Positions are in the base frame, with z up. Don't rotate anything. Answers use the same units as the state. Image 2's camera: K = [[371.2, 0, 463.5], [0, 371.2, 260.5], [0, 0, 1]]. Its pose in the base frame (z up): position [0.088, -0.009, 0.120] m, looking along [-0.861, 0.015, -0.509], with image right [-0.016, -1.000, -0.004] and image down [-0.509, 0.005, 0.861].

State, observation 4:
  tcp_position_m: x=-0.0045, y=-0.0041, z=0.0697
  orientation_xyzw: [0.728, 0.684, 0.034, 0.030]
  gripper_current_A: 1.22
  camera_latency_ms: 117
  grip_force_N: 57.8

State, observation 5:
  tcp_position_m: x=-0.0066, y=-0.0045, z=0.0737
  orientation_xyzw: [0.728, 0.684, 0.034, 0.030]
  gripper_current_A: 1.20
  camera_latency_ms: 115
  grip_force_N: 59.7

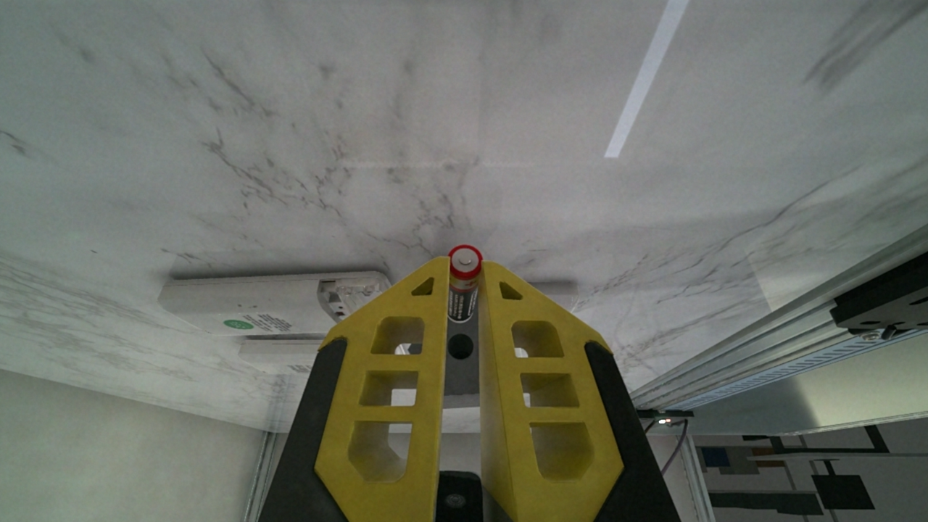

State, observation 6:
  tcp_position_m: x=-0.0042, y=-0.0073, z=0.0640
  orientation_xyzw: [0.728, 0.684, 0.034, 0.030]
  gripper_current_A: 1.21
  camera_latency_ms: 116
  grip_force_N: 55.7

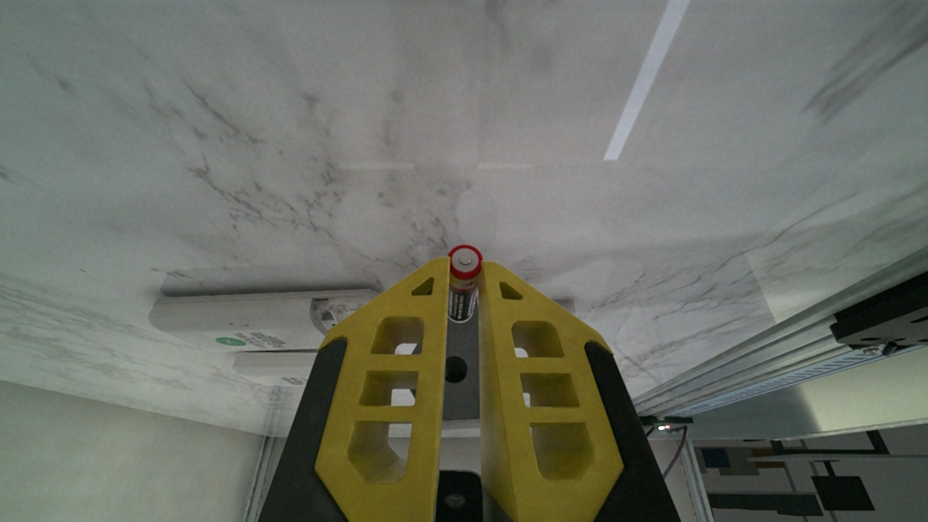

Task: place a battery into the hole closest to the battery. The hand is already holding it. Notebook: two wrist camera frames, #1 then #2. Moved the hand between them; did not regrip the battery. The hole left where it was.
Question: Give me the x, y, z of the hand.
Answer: x=-0.0042, y=-0.0073, z=0.0640
